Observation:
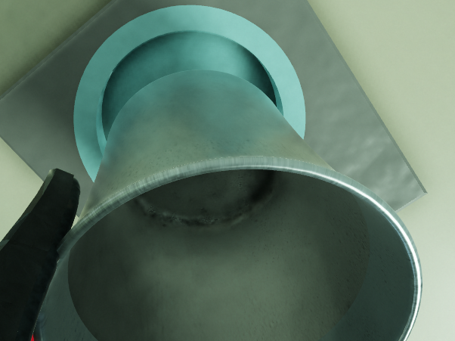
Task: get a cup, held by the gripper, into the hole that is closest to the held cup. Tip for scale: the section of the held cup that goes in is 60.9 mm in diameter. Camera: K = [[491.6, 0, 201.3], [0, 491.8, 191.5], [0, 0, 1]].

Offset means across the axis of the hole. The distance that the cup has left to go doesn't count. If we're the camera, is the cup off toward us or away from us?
away from us

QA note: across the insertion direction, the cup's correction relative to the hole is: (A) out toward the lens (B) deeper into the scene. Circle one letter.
A

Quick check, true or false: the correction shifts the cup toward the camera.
True

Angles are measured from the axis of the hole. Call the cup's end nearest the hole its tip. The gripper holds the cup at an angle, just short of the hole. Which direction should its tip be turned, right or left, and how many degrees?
Right, 2 degrees

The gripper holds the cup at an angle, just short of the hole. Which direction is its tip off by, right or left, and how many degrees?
Left, 2 degrees

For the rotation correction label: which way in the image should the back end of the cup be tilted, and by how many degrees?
Left, 2°

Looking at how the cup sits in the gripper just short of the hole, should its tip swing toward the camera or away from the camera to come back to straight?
Its tip should swing 9° away from the camera.

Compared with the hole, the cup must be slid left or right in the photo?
Left

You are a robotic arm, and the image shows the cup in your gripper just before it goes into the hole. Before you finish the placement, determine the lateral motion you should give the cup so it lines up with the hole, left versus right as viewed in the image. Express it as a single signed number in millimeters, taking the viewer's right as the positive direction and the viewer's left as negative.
-1.4 mm
